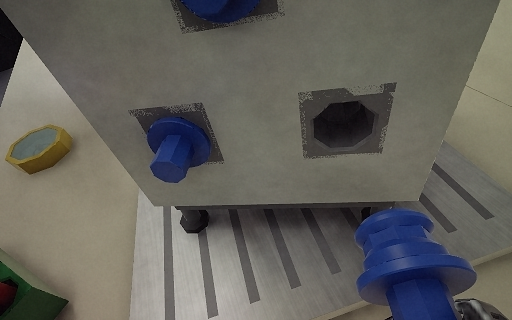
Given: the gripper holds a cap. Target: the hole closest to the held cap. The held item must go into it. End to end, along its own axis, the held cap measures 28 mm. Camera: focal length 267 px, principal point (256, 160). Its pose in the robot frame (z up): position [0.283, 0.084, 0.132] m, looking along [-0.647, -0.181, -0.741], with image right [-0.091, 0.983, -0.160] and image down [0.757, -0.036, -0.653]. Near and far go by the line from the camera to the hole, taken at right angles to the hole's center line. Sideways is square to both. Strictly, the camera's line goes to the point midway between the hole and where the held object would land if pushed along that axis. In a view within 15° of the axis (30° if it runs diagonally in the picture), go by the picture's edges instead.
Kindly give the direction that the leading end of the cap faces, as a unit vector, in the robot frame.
[-0.99, -0.10, -0.06]
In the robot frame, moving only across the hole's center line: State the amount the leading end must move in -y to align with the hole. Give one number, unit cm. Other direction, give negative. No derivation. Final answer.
0.8
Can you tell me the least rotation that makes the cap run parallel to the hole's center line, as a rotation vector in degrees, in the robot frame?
[0, 0, -6]
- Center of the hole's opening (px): (343, 128)
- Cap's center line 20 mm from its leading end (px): (424, 313)
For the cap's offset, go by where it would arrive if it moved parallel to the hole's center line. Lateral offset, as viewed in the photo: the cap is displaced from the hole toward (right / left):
Right
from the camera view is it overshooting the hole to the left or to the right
to the right
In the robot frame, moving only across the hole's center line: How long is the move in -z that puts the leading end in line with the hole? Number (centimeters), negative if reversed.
-0.6
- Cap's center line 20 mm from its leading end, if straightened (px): (413, 312)
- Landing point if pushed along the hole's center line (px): (365, 139)
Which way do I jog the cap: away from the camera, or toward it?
toward
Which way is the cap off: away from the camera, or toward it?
away
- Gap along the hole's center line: 3.2 cm
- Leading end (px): (389, 224)
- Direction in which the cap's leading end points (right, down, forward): [0.00, -0.71, 0.71]
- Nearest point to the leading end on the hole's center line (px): (359, 212)
